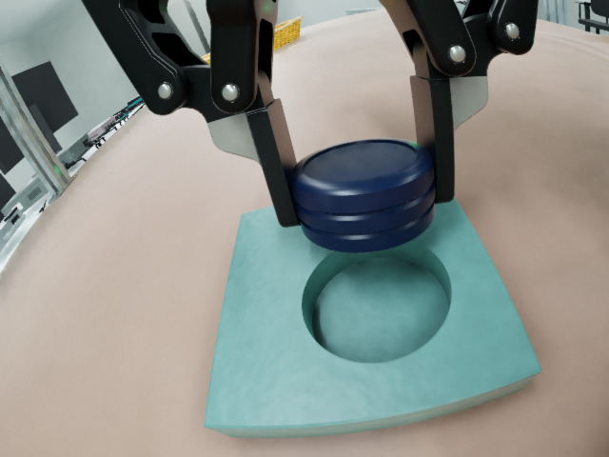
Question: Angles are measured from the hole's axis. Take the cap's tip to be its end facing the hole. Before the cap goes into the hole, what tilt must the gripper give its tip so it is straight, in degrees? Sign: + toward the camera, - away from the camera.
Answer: -10.5°
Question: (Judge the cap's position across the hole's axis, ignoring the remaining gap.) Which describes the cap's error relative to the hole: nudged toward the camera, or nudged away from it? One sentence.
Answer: It's nudged away from the camera.
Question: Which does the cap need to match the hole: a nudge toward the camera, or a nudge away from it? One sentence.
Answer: It needs a nudge toward the camera.
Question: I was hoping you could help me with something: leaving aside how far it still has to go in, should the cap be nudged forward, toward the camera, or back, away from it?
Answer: forward
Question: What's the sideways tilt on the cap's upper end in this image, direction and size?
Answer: Right, 4.1°
